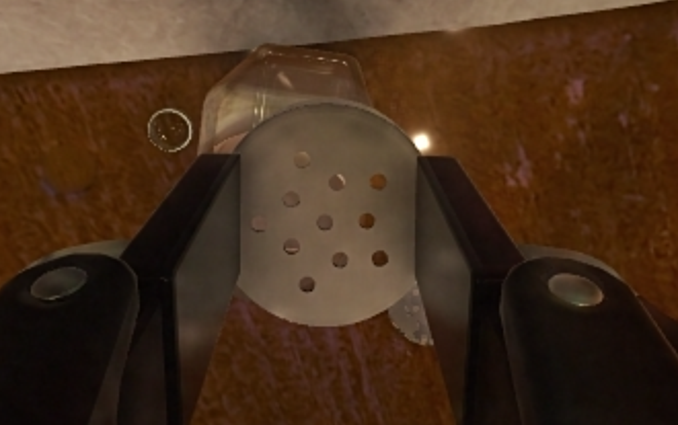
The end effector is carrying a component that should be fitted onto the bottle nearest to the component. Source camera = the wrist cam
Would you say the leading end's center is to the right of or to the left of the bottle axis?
right
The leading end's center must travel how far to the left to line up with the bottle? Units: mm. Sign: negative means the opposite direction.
10
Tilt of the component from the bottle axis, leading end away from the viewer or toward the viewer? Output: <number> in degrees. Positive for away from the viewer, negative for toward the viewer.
7
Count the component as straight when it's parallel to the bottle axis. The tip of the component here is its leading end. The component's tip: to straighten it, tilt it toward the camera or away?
Toward, by 7°.
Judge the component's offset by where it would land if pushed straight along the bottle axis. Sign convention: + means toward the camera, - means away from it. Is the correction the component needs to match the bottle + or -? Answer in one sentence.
The correction is -.
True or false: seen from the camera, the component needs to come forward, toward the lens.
False
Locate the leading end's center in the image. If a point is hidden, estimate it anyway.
(326, 202)
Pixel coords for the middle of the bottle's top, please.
(271, 219)
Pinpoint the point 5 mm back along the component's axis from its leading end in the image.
(326, 210)
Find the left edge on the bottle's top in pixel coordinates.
(176, 206)
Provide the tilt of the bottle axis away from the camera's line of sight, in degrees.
27
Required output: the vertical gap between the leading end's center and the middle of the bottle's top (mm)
3
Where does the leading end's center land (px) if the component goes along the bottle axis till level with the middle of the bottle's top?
(327, 195)
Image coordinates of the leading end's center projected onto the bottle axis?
(269, 226)
